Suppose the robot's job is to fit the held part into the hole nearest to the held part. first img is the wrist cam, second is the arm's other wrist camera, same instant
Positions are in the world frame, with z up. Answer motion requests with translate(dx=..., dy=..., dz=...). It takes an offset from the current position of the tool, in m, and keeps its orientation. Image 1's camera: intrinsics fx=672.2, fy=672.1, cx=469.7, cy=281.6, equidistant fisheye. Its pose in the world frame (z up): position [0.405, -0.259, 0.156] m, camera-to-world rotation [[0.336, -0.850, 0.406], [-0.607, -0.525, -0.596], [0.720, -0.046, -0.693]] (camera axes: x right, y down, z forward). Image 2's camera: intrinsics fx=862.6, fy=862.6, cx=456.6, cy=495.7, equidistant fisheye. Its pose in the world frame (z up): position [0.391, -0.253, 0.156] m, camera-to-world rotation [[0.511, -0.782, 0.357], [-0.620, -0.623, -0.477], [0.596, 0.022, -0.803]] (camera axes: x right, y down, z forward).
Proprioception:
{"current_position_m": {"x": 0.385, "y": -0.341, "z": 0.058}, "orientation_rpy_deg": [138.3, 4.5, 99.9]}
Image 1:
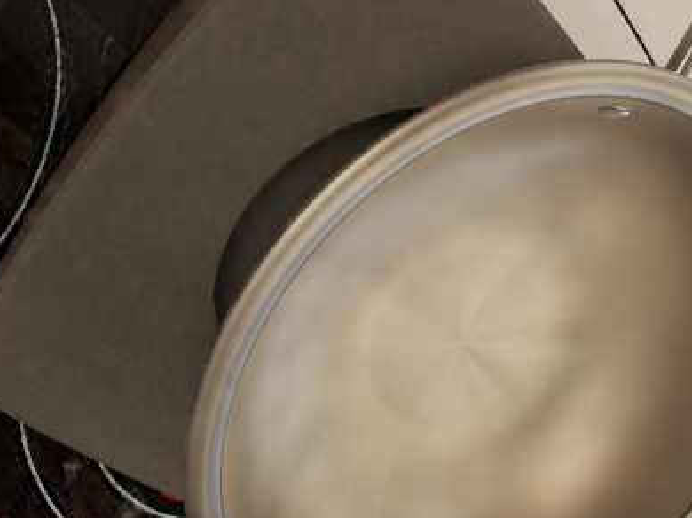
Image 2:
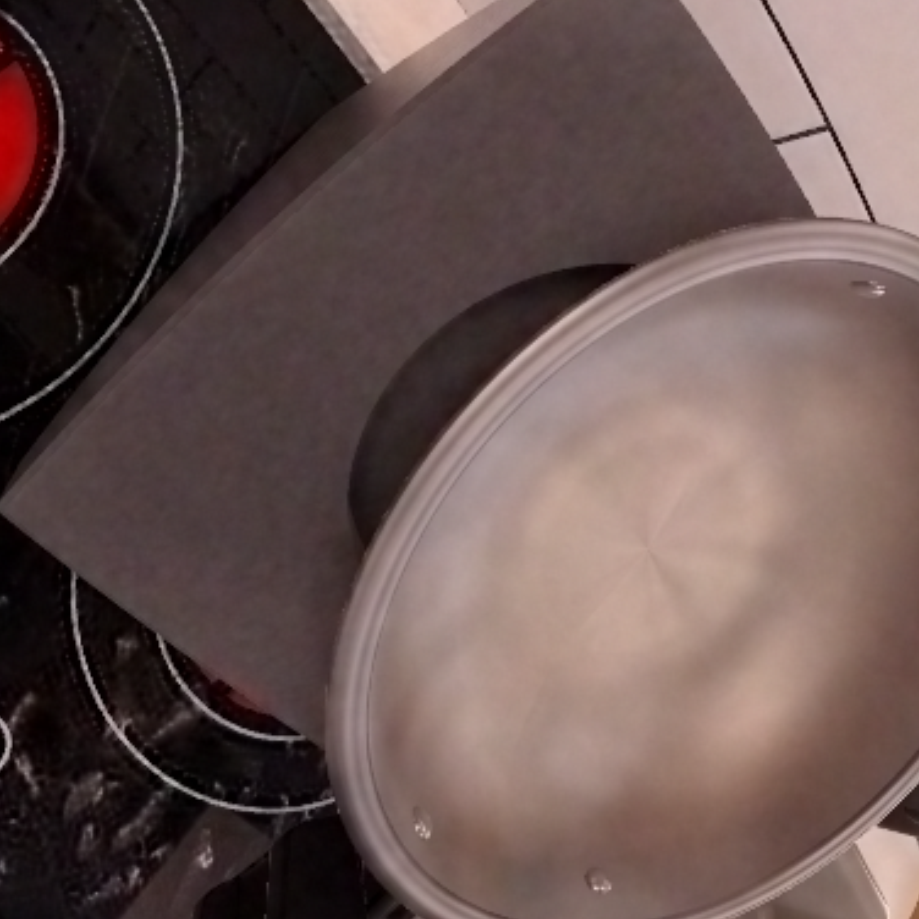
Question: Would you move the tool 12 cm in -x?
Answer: translate(dx=-0.120, dy=0.000, dz=0.000)
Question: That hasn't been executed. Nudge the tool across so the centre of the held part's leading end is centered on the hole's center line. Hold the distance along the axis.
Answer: translate(dx=-0.003, dy=-0.001, dz=-0.002)
